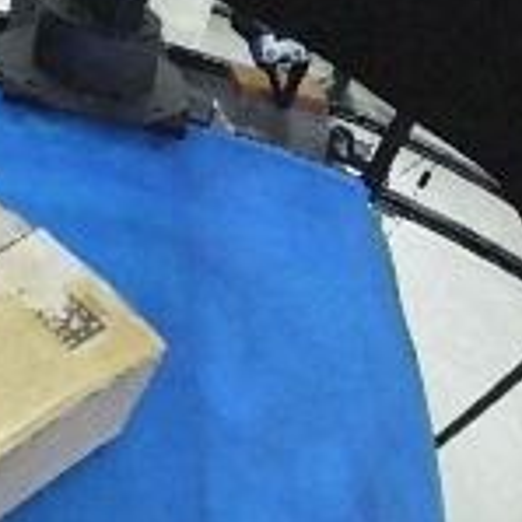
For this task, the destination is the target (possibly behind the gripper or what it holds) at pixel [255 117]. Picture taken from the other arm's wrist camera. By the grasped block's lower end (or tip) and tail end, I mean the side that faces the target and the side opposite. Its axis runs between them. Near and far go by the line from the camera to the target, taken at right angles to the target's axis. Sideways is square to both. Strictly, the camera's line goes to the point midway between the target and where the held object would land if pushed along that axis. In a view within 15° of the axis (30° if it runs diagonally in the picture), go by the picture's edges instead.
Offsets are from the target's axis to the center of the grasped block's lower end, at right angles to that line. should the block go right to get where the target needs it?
no

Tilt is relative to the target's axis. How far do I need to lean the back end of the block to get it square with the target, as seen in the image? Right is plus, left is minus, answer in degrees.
11°

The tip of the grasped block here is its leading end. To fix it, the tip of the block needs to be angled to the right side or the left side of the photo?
It needs to be angled to the left side.

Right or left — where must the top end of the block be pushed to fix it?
It must be pushed to the right.
